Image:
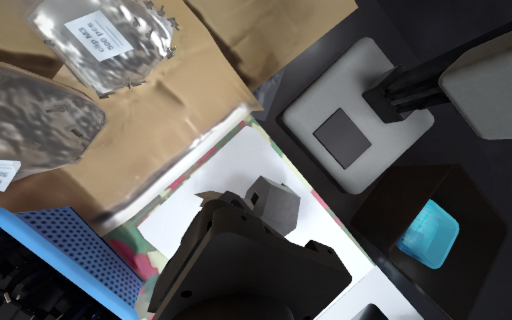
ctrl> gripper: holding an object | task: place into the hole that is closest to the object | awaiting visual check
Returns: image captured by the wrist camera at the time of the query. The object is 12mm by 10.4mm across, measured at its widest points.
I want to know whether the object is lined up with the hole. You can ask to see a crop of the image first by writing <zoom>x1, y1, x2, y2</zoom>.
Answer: <zoom>190, 150, 290, 250</zoom>
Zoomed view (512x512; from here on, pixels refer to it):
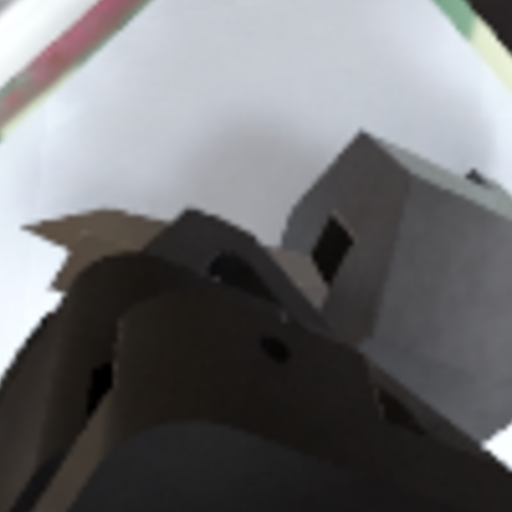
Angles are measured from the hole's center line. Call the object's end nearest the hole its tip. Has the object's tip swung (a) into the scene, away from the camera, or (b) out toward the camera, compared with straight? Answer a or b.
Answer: a
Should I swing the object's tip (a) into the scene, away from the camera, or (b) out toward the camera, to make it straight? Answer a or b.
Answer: b
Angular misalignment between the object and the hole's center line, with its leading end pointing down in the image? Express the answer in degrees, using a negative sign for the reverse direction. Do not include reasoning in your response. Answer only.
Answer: -7
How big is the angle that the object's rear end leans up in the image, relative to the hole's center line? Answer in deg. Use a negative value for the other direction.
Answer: -7
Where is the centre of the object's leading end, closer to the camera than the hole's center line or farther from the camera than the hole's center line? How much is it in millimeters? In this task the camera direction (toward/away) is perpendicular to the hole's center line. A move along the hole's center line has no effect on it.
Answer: Unclear from this view: probably between 12.0 mm closer and 0.0 mm. A closer look or another angle would help.
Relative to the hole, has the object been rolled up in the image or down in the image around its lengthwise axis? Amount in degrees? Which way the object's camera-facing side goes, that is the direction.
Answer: Can't tell exactly from this view: somewhere between 17° up and 21° down. A closer look or another angle would help.
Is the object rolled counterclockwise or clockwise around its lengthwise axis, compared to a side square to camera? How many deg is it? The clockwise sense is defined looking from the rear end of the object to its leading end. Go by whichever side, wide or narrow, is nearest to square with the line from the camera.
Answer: Hard to tell from this view: probably between 68° clockwise and 30° clockwise. A closer look or another angle would help.
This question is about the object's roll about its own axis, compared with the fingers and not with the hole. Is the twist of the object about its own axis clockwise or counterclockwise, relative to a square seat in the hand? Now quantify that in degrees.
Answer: Can't tell exactly from this view: probably between 12° clockwise and 26° counterclockwise. A closer look or another angle would help.
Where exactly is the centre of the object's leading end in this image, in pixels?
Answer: [304, 296]
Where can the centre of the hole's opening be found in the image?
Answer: [323, 262]
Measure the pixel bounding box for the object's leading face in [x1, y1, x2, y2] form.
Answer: [280, 256, 330, 338]
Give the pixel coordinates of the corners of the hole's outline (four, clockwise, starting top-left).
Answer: [332, 212], [354, 240], [314, 317], [295, 283]
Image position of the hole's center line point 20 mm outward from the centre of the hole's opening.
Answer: [237, 228]
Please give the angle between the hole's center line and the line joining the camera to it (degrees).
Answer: 66°
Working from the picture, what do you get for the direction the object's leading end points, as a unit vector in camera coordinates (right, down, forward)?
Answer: [0.76, 0.32, 0.56]
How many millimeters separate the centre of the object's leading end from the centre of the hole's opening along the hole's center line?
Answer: 2.5 mm
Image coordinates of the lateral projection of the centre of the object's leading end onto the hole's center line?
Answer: [313, 258]
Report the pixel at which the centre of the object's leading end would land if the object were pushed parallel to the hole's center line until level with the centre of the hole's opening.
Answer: [315, 300]
